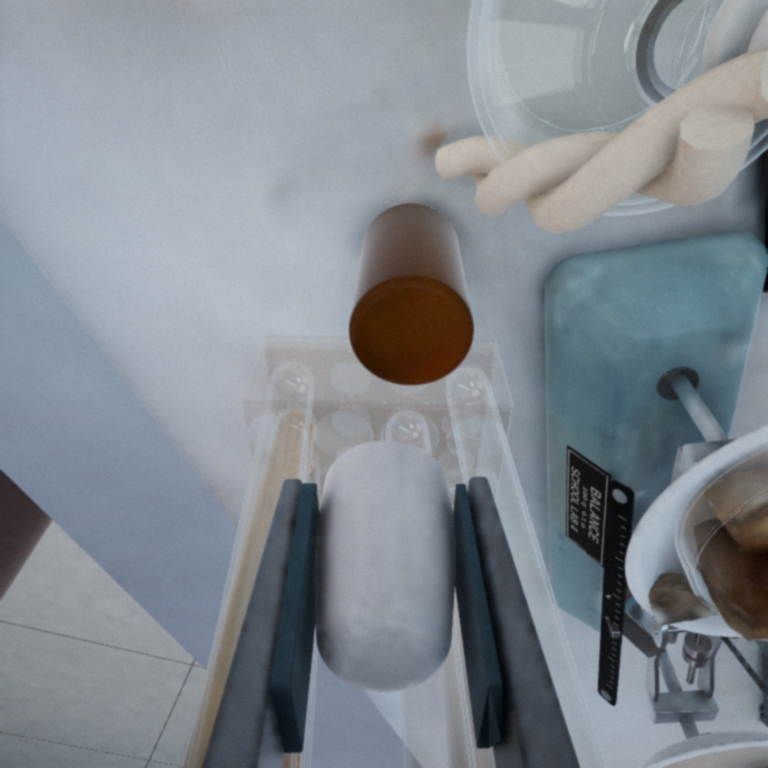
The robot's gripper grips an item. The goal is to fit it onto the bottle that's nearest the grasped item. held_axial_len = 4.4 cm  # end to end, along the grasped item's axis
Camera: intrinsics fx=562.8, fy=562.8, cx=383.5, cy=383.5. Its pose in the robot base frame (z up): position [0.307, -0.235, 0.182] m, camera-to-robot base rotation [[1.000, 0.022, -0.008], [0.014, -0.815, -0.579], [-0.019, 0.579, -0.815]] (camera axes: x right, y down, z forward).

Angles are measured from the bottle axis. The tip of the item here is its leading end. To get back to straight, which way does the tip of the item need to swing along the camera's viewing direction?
Toward the camera

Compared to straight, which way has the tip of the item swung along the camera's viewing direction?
Away from the camera

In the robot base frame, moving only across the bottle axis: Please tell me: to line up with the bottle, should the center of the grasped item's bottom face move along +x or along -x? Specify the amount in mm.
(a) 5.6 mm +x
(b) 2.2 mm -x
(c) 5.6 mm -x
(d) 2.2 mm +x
a

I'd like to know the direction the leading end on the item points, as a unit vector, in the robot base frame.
[0.00, -0.06, -1.00]

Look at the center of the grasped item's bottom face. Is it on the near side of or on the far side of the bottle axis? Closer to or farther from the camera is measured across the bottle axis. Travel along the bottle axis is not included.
far side

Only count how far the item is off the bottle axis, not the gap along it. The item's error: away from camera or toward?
Away from the camera.

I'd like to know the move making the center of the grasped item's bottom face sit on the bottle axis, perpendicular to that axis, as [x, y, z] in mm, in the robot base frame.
[5.6, 25.6, 0.0]

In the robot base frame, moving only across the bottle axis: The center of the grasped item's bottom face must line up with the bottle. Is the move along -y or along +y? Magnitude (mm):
+y, 25.6 mm
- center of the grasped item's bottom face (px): (386, 488)
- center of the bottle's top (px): (412, 339)
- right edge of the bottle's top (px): (472, 338)
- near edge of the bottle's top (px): (412, 283)
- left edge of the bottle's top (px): (352, 339)
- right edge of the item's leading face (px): (448, 488)
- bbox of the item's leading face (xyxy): [325, 439, 448, 532]
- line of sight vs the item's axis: 42°
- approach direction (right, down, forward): [0.02, -0.58, 0.82]
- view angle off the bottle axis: 31°
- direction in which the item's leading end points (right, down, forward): [0.02, -0.53, 0.85]
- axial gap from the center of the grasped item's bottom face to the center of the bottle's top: 26.7 mm
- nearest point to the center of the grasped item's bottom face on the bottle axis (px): (415, 403)
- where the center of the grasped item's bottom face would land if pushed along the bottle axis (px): (388, 418)
